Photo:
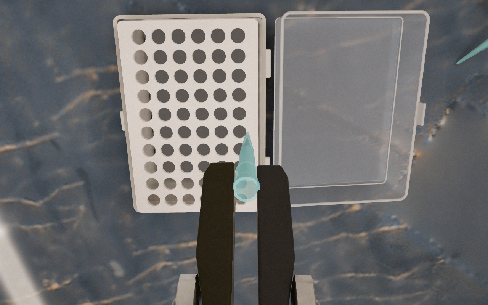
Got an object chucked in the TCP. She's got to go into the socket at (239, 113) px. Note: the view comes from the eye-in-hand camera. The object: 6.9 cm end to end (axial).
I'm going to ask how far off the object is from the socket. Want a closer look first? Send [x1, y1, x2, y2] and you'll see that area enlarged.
[200, 80, 300, 180]
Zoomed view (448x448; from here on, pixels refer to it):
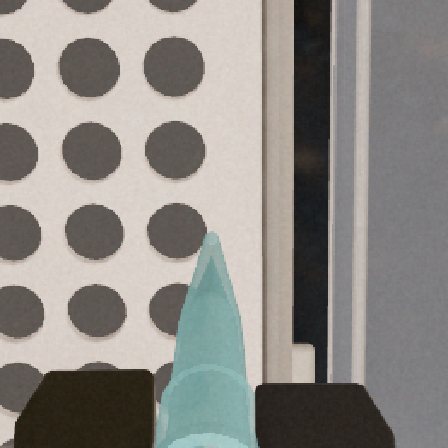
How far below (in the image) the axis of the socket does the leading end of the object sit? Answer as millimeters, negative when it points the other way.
+6.2
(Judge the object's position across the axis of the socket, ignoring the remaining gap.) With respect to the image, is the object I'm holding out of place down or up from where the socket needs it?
down
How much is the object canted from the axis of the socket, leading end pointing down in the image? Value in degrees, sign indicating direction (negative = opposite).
-1.8
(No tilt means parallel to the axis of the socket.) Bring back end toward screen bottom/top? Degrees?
Toward screen top, 1.8°
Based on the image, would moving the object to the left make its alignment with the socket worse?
No
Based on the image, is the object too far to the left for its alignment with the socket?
No
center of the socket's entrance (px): [175, 152]
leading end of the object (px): [211, 237]
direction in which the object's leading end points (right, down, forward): [0.01, -0.32, 0.95]
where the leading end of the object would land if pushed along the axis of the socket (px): [211, 200]
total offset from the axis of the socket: 7.8 mm
